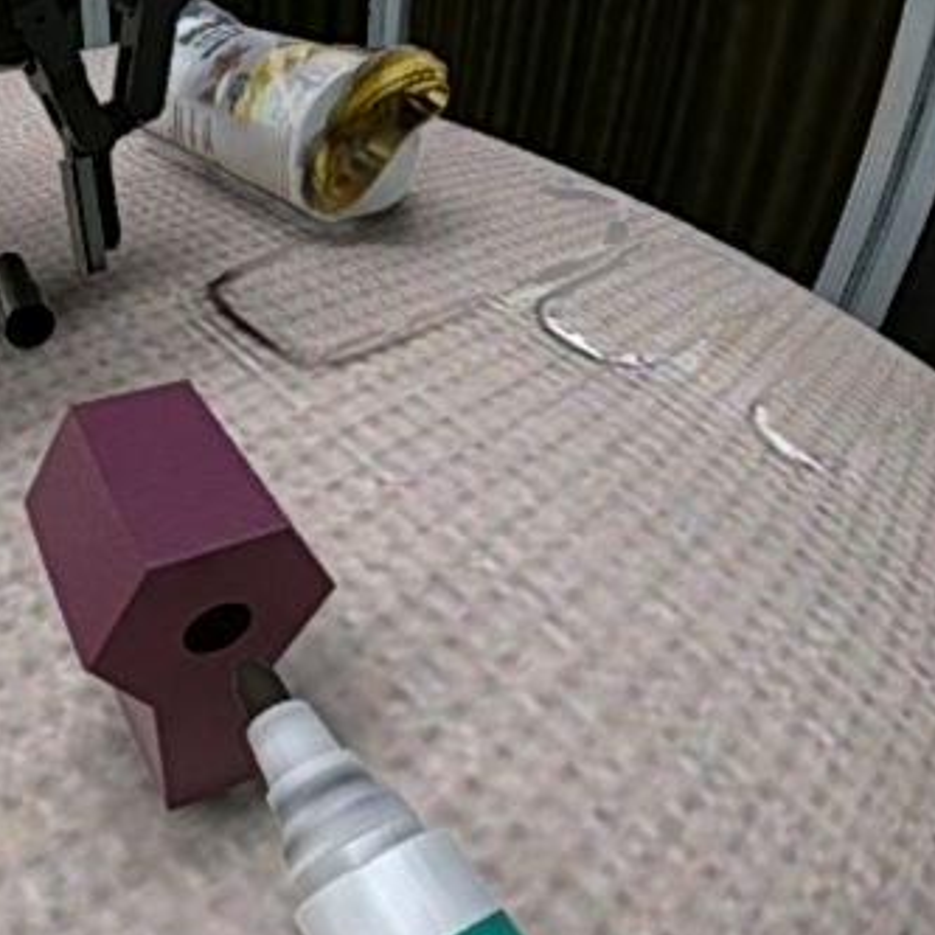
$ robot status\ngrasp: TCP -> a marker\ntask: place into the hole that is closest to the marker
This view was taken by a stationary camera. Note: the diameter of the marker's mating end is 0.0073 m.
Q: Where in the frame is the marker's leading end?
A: (242, 659)
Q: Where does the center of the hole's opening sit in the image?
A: (218, 628)
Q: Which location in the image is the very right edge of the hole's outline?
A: (251, 610)
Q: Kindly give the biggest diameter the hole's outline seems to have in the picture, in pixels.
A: 76
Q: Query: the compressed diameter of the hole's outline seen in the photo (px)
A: 41
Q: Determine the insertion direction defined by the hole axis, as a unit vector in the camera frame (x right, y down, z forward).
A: [-0.47, -0.61, 0.64]
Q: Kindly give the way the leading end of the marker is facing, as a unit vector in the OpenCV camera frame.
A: [-0.46, -0.60, 0.65]
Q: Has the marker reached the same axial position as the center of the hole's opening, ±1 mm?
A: no
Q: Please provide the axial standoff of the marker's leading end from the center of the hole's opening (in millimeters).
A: 6
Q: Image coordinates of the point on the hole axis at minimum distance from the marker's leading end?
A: (242, 671)
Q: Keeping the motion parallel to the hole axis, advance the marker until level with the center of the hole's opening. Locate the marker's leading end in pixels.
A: (217, 616)
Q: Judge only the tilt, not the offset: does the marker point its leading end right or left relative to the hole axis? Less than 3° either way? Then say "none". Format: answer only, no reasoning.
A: none
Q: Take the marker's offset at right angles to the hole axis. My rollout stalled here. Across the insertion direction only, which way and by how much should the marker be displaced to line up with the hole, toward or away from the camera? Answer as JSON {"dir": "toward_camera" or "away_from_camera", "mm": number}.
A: {"dir": "away_from_camera", "mm": 2}
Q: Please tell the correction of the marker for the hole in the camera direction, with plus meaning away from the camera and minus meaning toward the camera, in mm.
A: +2 mm
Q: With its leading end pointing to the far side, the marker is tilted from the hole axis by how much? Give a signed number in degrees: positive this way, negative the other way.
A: 0.9
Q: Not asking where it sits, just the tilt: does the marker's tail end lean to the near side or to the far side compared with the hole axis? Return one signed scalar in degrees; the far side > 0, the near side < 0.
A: -0.9
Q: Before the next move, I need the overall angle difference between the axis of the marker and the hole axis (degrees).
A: 1.0
